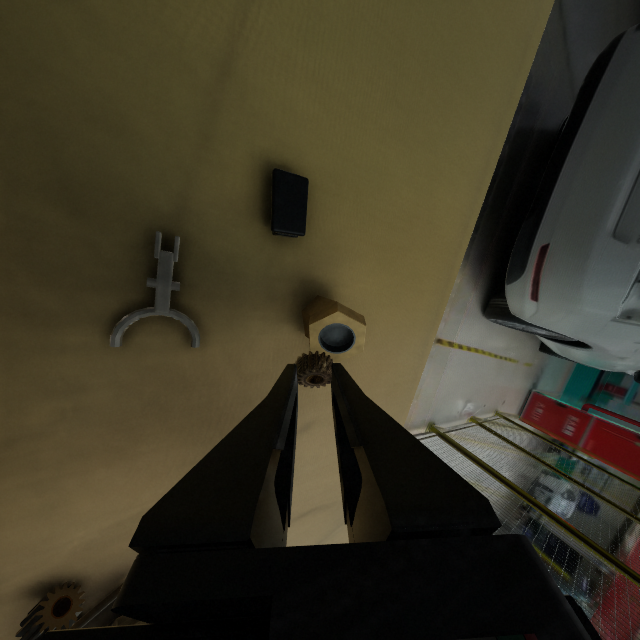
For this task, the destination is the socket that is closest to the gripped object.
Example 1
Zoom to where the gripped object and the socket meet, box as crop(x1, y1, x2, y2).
crop(240, 280, 370, 410)
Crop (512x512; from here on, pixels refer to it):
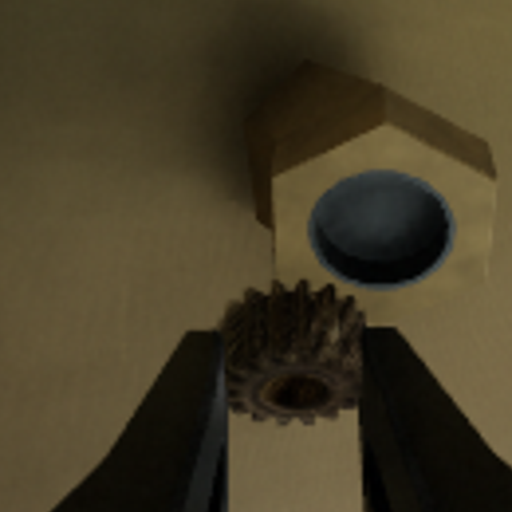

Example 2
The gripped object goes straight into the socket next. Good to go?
Not yet. Tilt the gripped object's rear end 5° left and 15° towards the camera, pivoting on its leading end. Shift the gripped object 13.0 mm right and 1.2 mm towards the camera. Then slide it straight in.
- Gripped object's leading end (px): (291, 322)
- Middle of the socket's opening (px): (381, 232)
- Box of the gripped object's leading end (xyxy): [218, 279, 364, 361]
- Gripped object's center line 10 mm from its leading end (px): (293, 386)
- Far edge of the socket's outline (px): (377, 285)
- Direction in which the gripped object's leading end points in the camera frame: [-0.04, -0.71, 0.70]
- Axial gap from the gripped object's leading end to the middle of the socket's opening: 21.2 mm
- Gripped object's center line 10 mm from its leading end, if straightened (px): (286, 374)
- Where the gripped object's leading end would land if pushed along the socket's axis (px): (301, 235)
